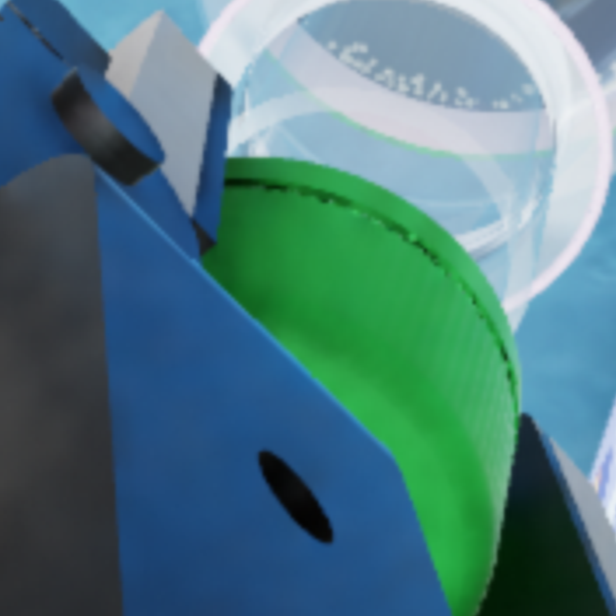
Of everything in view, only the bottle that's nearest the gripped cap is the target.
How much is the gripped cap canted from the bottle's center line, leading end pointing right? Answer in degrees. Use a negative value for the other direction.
-1
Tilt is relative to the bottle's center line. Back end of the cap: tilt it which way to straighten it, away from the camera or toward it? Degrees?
Away from the camera, 2°
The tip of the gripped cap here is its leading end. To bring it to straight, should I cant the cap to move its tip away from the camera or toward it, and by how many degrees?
Tip toward the camera, 2°
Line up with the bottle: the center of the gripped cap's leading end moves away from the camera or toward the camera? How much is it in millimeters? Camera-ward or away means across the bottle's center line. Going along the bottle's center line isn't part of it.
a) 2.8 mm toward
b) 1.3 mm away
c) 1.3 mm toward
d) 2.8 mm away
a
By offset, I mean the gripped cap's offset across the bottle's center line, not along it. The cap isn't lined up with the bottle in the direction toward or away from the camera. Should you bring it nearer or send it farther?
Nearer
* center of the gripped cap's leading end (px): (275, 375)
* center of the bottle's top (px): (348, 255)
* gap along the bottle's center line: 12.3 mm
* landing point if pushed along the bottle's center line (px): (313, 279)
